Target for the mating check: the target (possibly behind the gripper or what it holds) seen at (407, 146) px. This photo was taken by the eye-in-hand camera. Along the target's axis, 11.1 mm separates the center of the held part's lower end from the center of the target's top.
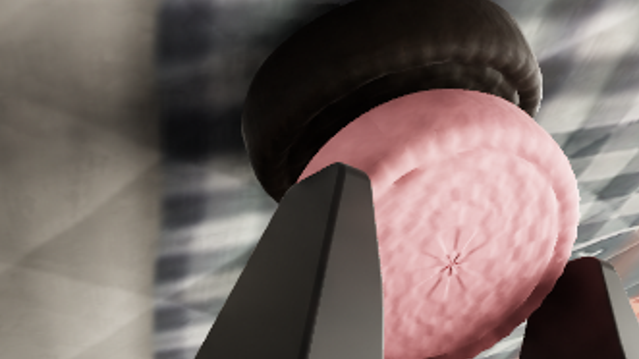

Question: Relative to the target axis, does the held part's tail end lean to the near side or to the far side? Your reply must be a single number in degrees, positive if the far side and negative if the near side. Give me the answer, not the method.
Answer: -23

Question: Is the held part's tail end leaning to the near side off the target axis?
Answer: yes

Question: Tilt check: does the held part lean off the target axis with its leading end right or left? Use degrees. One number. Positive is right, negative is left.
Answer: -12

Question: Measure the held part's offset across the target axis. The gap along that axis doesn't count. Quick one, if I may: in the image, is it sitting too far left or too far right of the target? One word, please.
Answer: left

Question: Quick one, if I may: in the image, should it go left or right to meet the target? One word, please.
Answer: right
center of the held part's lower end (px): [417, 220]
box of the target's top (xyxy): [263, 48, 544, 223]
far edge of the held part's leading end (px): [463, 306]
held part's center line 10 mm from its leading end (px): [451, 263]
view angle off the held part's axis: 43 degrees
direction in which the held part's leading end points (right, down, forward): [-0.42, -0.53, 0.73]
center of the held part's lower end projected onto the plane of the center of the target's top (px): [392, 151]
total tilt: 26 degrees
